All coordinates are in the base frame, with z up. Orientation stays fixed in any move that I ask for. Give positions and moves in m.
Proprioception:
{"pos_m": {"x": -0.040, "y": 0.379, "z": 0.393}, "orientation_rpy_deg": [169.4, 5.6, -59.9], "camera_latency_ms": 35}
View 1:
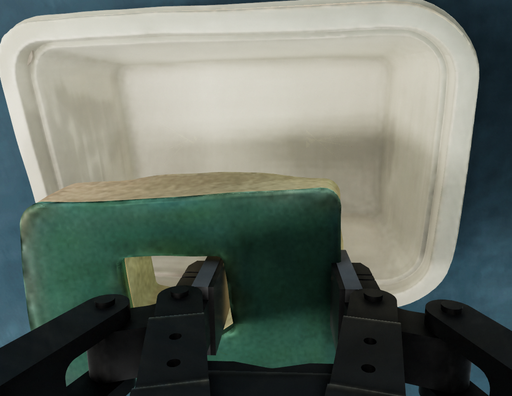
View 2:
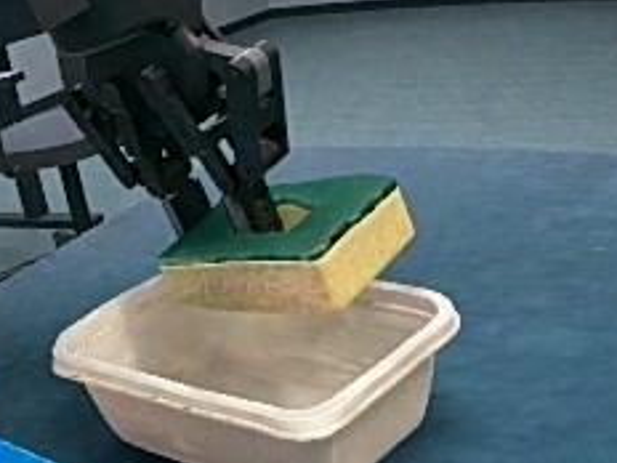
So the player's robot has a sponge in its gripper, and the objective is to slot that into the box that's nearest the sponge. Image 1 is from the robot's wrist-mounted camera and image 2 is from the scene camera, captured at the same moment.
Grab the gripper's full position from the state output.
{"x": -0.040, "y": 0.379, "z": 0.393}

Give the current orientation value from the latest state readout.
[169.4, 5.6, -59.9]
